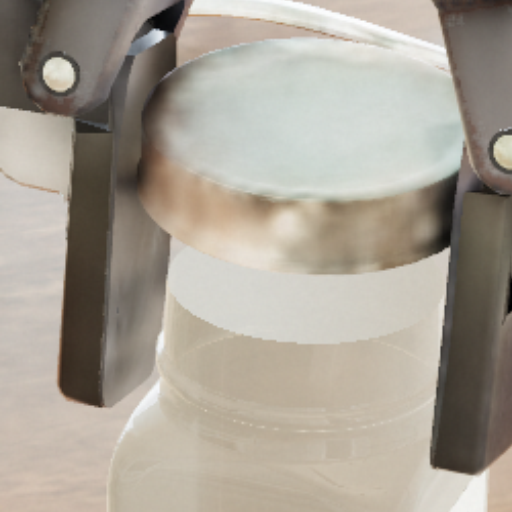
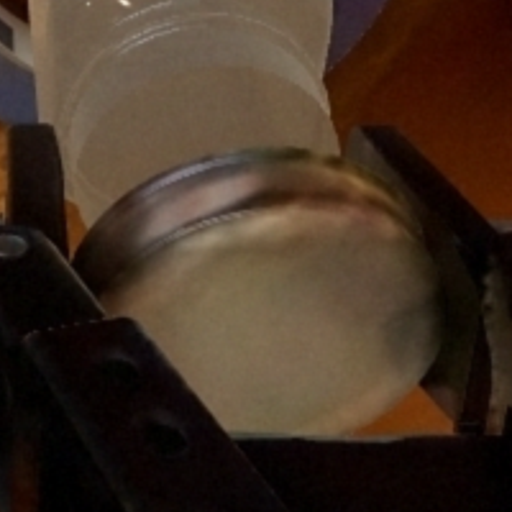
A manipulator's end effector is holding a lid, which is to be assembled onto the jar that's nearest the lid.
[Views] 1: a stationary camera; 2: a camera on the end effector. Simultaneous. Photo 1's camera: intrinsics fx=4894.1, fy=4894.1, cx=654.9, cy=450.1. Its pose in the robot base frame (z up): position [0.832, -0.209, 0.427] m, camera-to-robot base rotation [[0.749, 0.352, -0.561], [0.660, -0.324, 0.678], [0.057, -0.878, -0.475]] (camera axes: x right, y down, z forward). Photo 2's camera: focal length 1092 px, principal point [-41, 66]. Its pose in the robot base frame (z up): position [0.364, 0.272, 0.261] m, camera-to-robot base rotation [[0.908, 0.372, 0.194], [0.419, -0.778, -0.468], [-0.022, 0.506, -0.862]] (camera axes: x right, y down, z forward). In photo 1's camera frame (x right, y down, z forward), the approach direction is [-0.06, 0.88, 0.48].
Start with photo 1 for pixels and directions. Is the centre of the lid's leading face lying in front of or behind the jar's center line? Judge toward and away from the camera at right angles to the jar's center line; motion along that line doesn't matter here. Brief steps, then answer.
Photo 1: leading end at [312, 189], jar at [306, 278]
Photo 2: leading end at [241, 283], jar at [206, 179]
Let g be the gap along the axis, d the offset away from photo 1's camera, and s the offset to the right in photo 1
s ≈ 0.5 mm
In photo 1 it looks 11.5 mm out along the axis: 0.89 g + 0.45 d = 11.5
In photo 2 it looks 13.8 mm out along the axis: 0.61 g - 0.79 d = 13.8
Solving: g = 15.6 mm, d = -5.4 mm
Answer: in front

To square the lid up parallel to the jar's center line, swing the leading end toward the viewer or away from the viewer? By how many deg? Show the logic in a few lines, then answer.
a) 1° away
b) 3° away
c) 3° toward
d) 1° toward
If it were straight, the lid would be seen about 64° from end-on
It's seen about 61° from end-on
Its back end leans 64 - 61 = 3° toward the viewer, so its leading end points away from the viewer
Answer: c
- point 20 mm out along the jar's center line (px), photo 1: [310, 140]
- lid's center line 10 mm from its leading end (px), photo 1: [315, 120]
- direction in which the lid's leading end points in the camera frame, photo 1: [-0.07, 0.84, 0.53]
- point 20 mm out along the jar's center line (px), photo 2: [235, 277]
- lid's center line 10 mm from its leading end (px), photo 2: [260, 343]
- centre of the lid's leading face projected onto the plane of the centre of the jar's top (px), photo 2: [218, 208]
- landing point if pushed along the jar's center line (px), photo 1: [310, 297]

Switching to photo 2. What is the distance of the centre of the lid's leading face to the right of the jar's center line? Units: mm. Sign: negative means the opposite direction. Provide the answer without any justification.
+0.5
